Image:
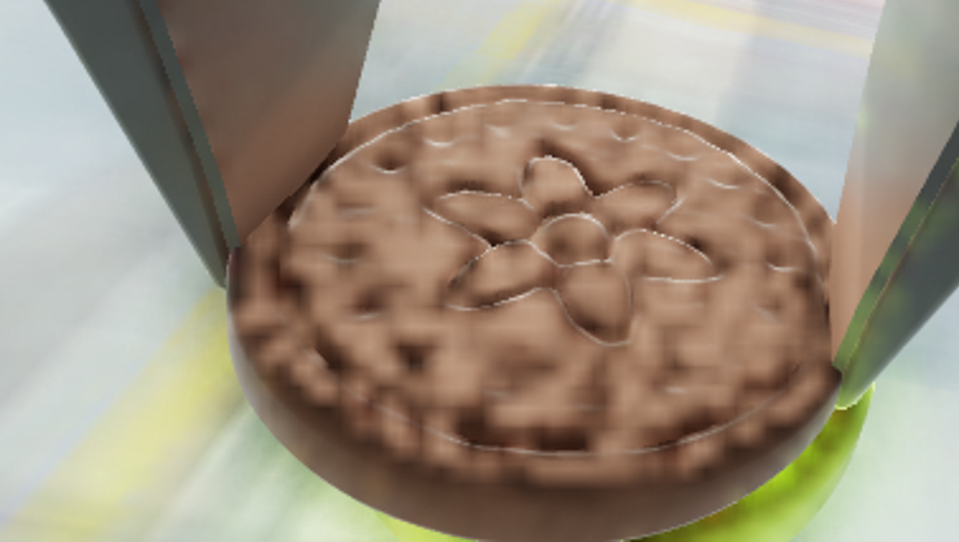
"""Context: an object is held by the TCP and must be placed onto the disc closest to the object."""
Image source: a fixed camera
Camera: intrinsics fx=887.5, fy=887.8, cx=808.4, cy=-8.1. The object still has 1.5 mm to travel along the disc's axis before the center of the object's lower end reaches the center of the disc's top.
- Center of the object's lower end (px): (566, 290)
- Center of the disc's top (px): (631, 289)
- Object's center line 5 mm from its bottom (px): (575, 243)
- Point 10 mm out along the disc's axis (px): (649, 197)
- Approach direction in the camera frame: [-0.23, 0.89, 0.39]
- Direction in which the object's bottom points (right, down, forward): [-0.24, 0.89, 0.39]
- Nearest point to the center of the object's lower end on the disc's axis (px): (633, 276)
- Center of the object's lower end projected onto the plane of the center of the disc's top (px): (564, 304)

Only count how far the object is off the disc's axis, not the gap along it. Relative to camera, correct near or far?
Far

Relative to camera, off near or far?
Near

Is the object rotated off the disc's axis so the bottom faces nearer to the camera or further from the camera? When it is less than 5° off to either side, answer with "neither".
neither

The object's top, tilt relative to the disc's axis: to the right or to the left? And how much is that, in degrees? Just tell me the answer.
1° right

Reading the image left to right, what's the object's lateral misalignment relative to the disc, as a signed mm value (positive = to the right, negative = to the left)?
-5.3 mm

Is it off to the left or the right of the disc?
left
